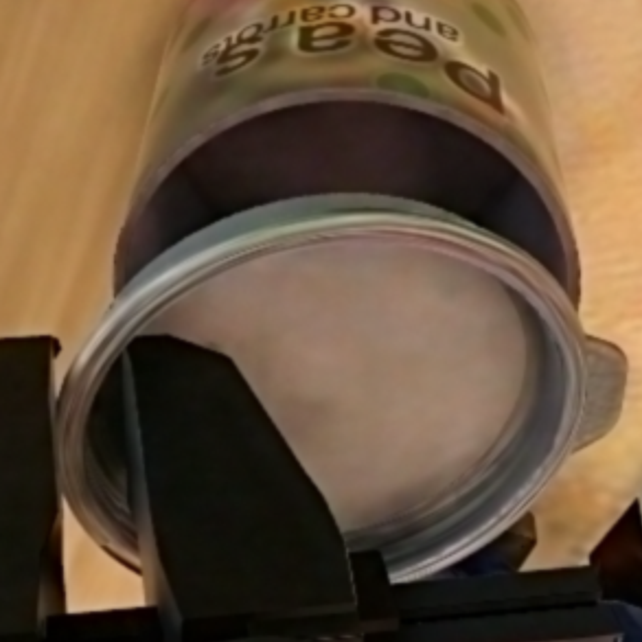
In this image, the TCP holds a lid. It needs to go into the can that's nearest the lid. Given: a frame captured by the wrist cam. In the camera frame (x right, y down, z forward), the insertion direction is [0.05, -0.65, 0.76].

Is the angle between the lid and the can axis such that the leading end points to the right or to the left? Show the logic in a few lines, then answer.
Leading end at (314, 386)
10 mm back along its center line: (329, 443)
If it were straight, that would be at (312, 438)
The difference has a component of 17.4 px to the right
At about 8.42 px/mm, that's 17.4 / 8.42 = 2.1 mm
Its rear end leans asin(2.1 / 10) = 12° that way, so its leading end points to the left
So: left
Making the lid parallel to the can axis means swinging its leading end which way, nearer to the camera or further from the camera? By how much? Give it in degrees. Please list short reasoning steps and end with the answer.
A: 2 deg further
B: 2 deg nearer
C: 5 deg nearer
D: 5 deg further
Leading end at (314, 386)
10 mm back along its center line: (329, 443)
If it were straight, that would be at (312, 438)
The difference has a component of 6.1 px further from the camera
At about 6.43 px/mm, that's 6.1 / 6.43 = 0.9 mm
Its rear end leans asin(0.9 / 10) = 5° that way, so its leading end points nearer to the camera
So: D
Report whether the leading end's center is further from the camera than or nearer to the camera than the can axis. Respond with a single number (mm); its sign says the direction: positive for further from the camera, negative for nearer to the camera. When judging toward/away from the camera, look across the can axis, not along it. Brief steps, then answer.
Leading end at (314, 386), can at (344, 302)
Gap along the axis ≈ 20.7 mm
Pushed straight in, it lands at (319, 291)
Its miss has a component of 10.9 px nearer to the camera
Scale that way ≈ 6.15 px/mm
Offset = 10.9 / 6.15 = 1.8 mm
So: -1.8
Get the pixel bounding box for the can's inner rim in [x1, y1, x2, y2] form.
[126, 104, 568, 467]
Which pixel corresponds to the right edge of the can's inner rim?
(567, 311)
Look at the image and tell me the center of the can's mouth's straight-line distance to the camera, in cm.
20.1 cm
